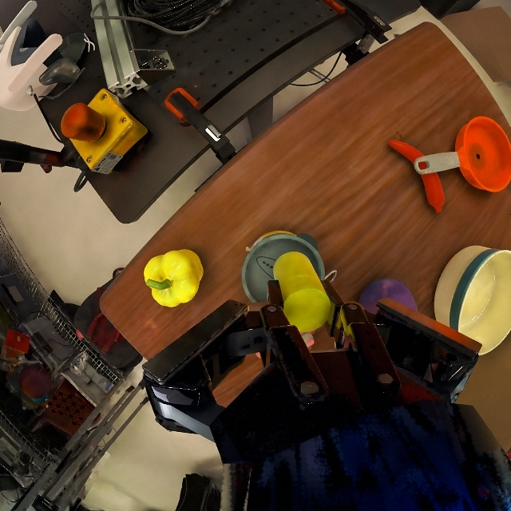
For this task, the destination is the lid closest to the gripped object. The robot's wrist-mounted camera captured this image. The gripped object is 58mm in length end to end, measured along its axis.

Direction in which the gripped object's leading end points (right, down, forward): [0.00, -0.36, 0.93]
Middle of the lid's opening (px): [283, 276]

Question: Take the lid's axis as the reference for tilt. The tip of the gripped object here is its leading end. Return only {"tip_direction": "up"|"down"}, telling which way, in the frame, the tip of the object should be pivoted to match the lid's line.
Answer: {"tip_direction": "down"}

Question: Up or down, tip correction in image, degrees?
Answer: Down 11.0°
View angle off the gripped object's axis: 25.5°

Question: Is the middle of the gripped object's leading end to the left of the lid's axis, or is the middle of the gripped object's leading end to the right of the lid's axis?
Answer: Right

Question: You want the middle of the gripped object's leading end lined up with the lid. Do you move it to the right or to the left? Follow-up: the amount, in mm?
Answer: Left, 6.4 mm
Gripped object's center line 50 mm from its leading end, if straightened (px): [301, 289]
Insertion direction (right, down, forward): [0.04, -0.17, 0.98]
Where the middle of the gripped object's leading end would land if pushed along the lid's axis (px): [292, 268]

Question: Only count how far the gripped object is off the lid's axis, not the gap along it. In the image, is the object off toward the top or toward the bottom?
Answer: Top

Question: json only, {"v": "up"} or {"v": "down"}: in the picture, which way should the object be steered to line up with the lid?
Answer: {"v": "down"}
